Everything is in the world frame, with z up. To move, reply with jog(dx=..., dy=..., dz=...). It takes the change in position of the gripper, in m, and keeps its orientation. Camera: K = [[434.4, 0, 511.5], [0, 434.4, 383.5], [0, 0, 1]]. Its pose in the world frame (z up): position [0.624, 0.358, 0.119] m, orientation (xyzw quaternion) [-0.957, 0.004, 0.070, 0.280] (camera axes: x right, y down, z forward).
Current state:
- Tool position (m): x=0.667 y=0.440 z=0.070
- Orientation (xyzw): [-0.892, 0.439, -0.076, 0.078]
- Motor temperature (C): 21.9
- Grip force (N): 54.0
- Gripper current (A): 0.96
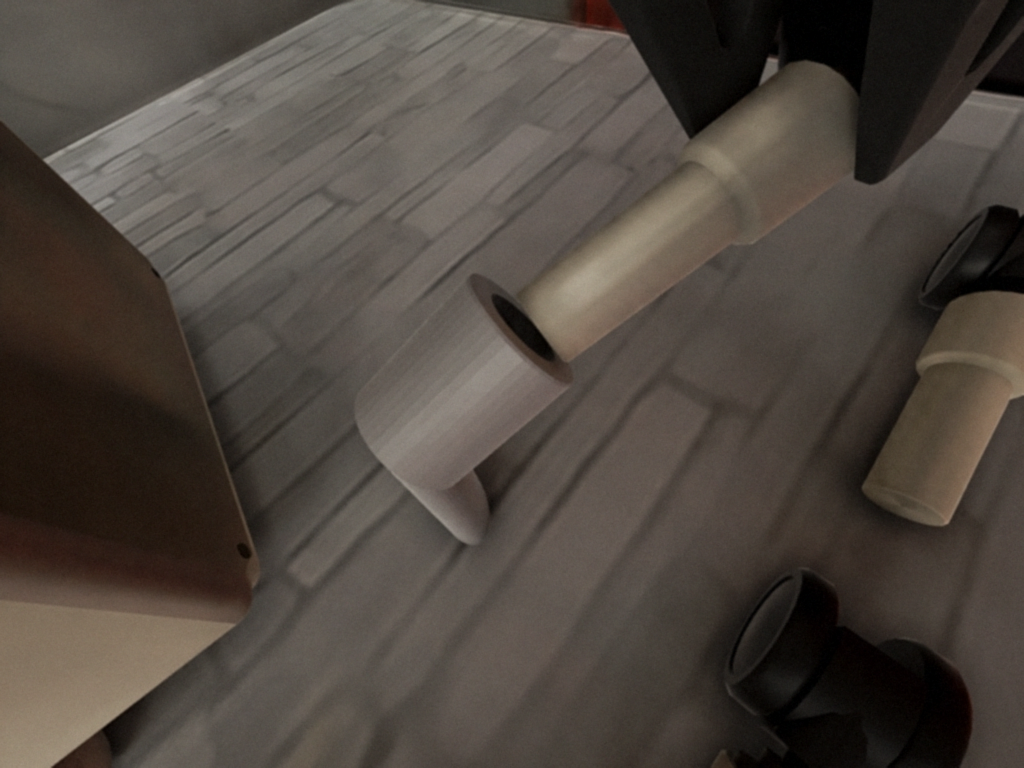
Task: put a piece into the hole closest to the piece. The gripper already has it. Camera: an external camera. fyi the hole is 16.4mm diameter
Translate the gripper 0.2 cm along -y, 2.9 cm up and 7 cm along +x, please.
jog(dx=0.070, dy=-0.002, dz=0.029)
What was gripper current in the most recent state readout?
0.96 A
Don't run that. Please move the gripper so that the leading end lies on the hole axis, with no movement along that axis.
jog(dx=-0.002, dy=0.000, dz=0.002)
